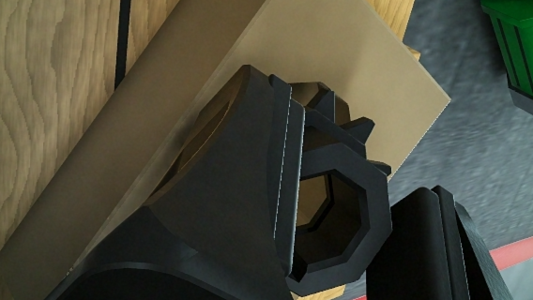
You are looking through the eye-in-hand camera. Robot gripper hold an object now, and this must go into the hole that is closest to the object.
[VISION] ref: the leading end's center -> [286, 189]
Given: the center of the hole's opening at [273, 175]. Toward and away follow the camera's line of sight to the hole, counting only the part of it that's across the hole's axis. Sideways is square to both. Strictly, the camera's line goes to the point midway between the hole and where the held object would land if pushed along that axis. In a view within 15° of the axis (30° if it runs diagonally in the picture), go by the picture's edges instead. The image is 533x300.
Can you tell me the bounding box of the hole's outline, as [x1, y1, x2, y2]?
[180, 82, 353, 260]
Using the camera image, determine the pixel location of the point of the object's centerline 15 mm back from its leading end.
[305, 207]
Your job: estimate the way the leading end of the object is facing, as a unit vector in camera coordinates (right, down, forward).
[-0.30, -0.23, 0.93]
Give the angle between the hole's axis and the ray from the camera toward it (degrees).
51
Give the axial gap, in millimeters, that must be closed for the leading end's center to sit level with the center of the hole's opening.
16.2 mm
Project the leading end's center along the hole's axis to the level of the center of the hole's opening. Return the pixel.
[253, 159]
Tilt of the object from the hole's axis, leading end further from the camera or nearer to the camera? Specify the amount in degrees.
27° further
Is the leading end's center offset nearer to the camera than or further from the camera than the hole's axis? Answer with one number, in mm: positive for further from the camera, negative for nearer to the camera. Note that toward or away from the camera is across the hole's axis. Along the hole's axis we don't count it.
-11.7
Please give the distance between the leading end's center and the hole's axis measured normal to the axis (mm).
11.7
